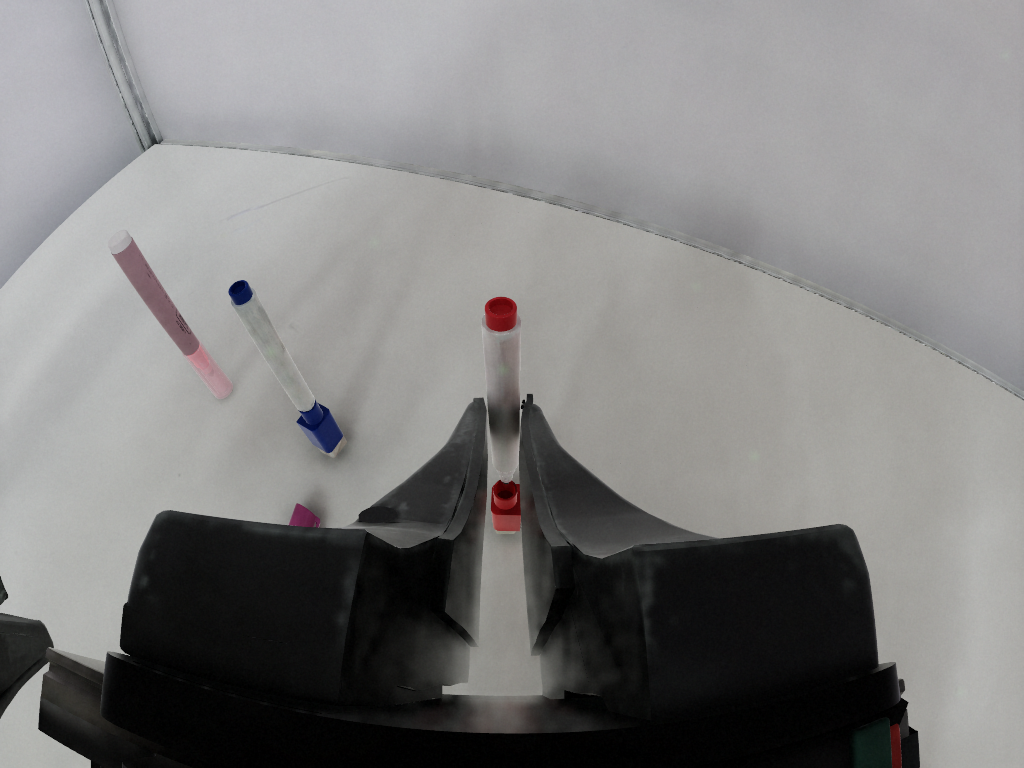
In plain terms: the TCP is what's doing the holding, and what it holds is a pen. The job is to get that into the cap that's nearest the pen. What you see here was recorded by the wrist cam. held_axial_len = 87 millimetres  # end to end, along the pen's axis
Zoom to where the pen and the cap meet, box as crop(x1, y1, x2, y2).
crop(470, 430, 570, 530)
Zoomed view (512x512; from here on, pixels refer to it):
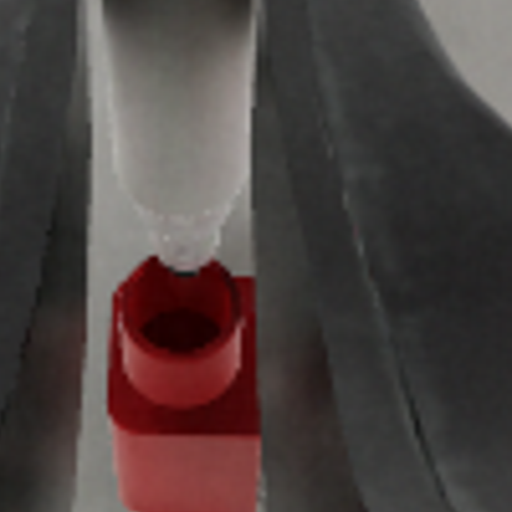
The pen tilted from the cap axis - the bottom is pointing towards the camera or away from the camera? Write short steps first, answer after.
If it were straight, the pen would be seen about 22° from end-on
It's seen about 27° from end-on
Its upper end leans 27 - 22 = 5° away from the camera, so its bottom points towards the camera
So: Towards
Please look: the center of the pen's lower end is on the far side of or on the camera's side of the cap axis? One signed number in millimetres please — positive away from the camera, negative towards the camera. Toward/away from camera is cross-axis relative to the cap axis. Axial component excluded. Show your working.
Bottom at [185, 265], cap at [180, 304]
Gap along the axis ≈ 1.3 mm
Pushed straight in, it lands at [186, 271]
Its miss has a component of 32.6 px away from the camera
Scale that way ≈ 12.61 px/mm
Offset = 32.6 / 12.61 = 2.6 mm
So: 2.6
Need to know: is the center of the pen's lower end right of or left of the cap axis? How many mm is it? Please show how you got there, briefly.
Bottom at [185, 265], cap at [180, 304]
Gap along the axis ≈ 1.3 mm
Pushed straight in, it lands at [186, 271]
Its miss has a component of 6.0 px right
Scale that way ≈ 13.68 px/mm
Offset = 6.0 / 13.68 = 0.4 mm
So: 0.4 mm right
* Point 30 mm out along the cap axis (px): [177, 129]
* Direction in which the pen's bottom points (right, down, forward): [0.01, 0.63, 0.78]
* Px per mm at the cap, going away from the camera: 12.7
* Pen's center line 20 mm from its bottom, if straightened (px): [184, 150]
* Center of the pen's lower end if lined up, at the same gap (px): [180, 298]
